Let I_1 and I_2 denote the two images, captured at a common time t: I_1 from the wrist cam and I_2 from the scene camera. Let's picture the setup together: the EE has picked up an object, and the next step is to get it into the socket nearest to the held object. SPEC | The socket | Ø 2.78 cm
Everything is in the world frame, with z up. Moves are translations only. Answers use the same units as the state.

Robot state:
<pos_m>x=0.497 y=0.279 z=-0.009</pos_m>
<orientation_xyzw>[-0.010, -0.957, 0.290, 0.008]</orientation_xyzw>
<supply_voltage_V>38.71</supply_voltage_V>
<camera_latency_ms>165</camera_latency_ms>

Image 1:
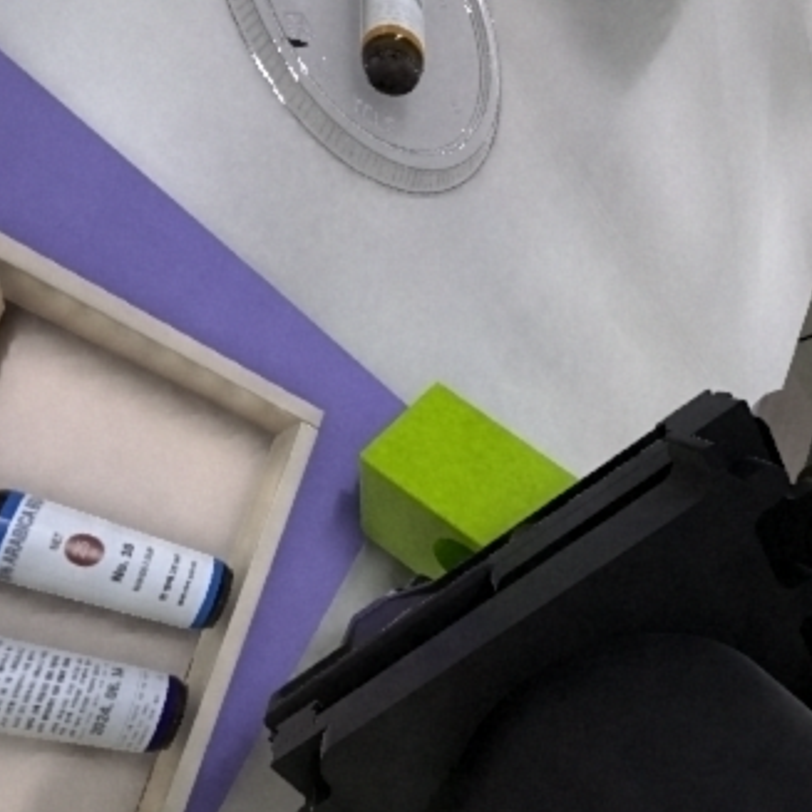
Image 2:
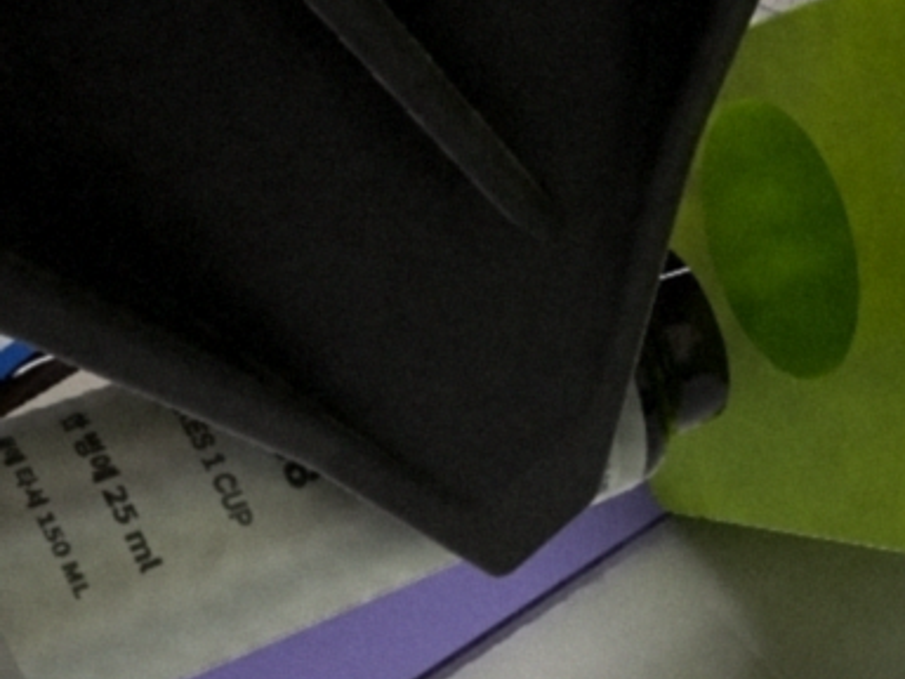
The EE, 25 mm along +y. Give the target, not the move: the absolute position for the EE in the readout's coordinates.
x=0.497 y=0.304 z=-0.009
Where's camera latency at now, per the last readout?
165 ms
